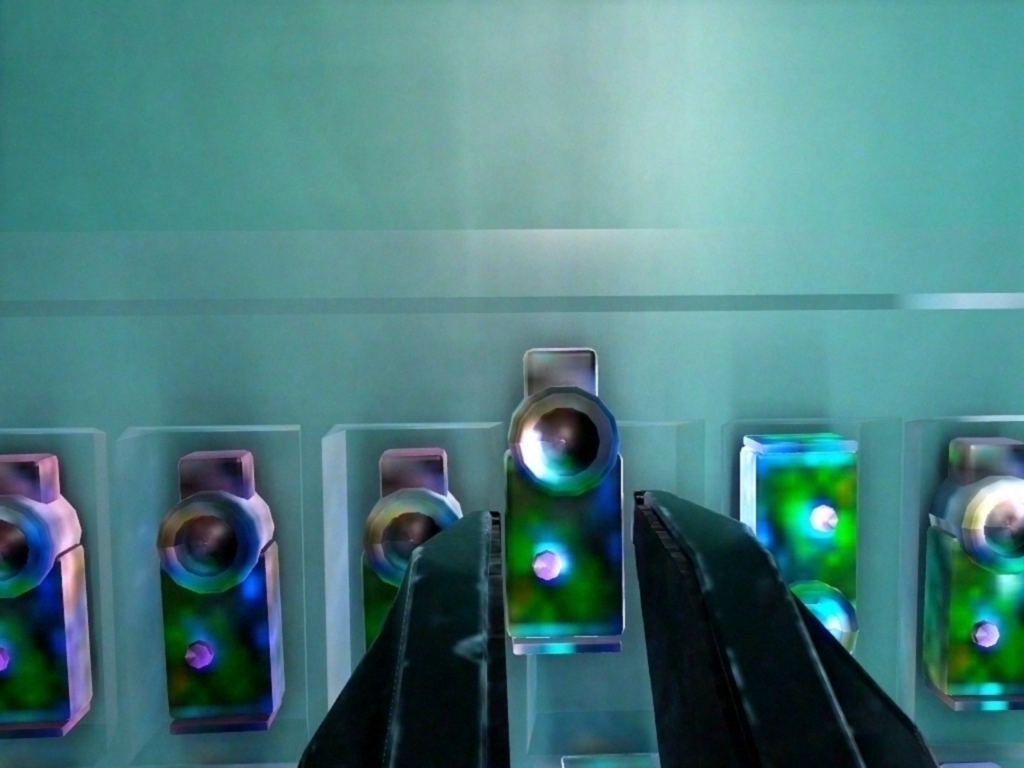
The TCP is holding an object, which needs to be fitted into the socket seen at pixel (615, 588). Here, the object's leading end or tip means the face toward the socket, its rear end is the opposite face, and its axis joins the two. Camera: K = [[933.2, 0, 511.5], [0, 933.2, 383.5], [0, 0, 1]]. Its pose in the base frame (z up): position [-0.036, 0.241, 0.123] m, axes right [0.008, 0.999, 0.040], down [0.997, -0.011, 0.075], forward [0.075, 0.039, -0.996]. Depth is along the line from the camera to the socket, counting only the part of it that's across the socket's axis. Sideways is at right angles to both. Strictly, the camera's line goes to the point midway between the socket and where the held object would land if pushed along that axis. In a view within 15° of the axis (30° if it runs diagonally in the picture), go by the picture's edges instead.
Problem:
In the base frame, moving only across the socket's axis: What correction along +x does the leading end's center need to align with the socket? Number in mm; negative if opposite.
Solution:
12.6
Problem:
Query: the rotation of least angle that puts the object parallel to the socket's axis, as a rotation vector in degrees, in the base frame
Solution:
[-1, 3, 0]
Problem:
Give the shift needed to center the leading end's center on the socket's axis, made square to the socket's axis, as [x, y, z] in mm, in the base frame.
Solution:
[12.6, 6.9, 0.0]
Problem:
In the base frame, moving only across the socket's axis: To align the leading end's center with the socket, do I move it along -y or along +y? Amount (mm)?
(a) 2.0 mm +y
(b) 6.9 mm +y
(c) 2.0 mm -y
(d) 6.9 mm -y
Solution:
b
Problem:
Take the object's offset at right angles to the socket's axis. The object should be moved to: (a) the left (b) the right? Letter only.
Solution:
b
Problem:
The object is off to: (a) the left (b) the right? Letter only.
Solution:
a
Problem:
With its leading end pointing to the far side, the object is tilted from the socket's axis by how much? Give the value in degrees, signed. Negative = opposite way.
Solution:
3
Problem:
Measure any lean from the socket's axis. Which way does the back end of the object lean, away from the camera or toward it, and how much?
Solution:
Toward the camera, 3 degrees.
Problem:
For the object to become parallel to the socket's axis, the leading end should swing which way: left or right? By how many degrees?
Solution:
0°
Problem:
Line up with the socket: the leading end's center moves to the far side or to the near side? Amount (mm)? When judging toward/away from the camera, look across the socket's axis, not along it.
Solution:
14.3 mm to the far side
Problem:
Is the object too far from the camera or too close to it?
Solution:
Too close to the camera, by 14.3 mm.
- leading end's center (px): (560, 490)
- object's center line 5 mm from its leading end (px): (563, 497)
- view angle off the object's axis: 9°
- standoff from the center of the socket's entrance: 3.0 mm
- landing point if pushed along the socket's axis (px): (557, 486)
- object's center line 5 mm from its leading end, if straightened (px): (564, 499)
